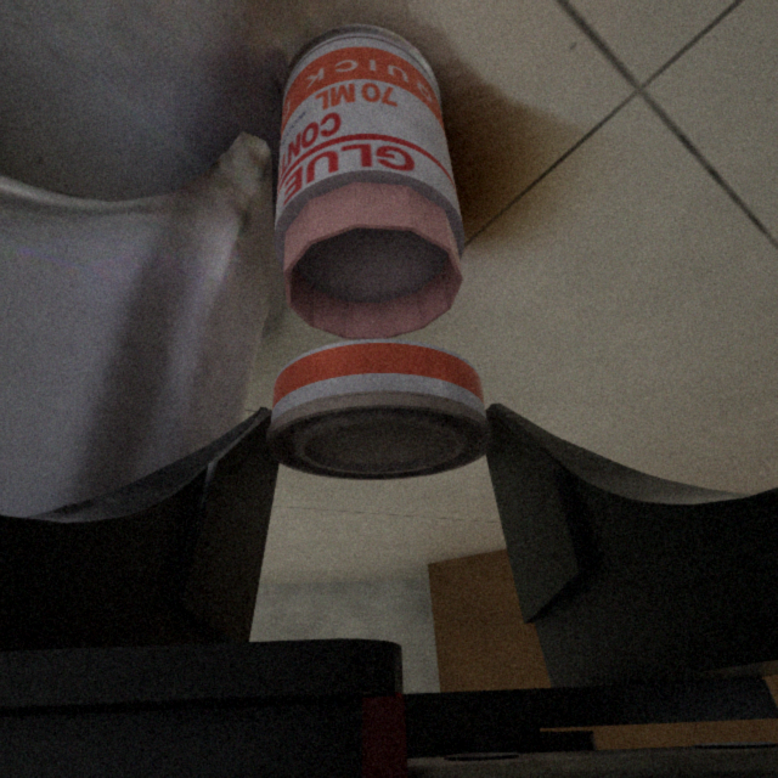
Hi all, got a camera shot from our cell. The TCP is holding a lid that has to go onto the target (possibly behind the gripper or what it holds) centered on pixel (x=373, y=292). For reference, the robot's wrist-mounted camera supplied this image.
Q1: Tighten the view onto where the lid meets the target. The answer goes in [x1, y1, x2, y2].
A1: [160, 110, 570, 520]
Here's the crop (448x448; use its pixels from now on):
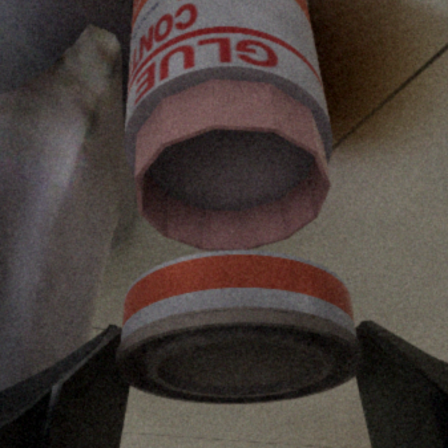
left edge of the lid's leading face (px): (126, 314)
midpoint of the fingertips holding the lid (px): (239, 321)

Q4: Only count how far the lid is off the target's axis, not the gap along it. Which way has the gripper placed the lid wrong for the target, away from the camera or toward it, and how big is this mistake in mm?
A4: Away from the camera, 11.5 mm.
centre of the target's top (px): (233, 199)
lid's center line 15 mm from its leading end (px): (240, 356)
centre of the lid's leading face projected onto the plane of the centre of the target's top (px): (233, 220)
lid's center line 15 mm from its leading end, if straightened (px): (242, 355)
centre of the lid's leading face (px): (239, 310)
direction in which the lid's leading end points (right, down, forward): [-0.04, -0.90, 0.44]
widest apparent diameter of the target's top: 195 px
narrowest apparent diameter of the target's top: 125 px

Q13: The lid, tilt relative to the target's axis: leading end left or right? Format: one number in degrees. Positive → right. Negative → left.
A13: +2
